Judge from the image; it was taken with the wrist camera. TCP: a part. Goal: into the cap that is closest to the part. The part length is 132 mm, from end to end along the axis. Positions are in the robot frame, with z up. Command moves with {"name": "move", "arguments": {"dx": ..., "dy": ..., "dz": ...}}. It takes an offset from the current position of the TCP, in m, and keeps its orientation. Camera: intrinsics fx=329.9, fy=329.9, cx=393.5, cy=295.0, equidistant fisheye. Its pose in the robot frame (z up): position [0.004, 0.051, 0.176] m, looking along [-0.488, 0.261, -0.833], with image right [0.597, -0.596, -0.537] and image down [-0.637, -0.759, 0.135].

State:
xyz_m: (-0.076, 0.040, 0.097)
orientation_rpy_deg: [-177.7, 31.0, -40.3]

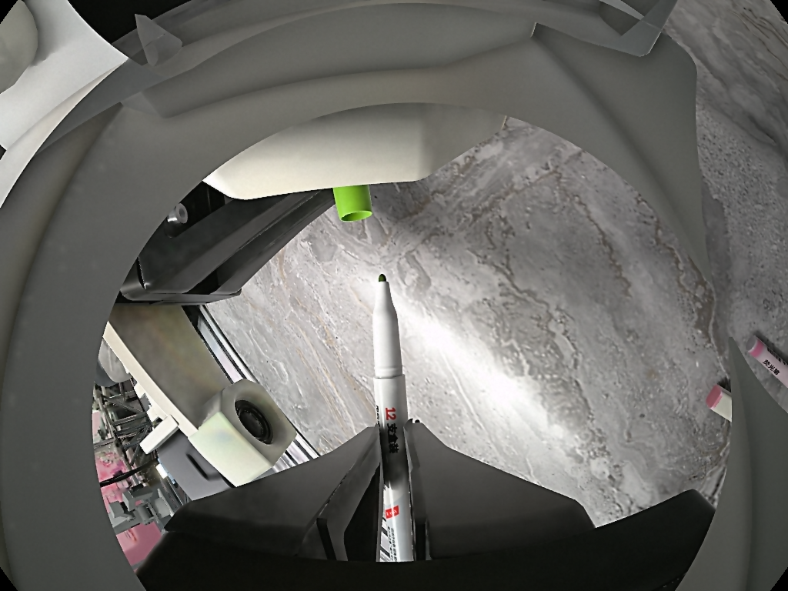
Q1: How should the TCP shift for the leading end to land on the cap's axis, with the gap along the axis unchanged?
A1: {"name": "move", "arguments": {"dx": -0.003, "dy": 0.002, "dz": 0.003}}
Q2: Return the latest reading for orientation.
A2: [-177.7, 31.0, -40.3]
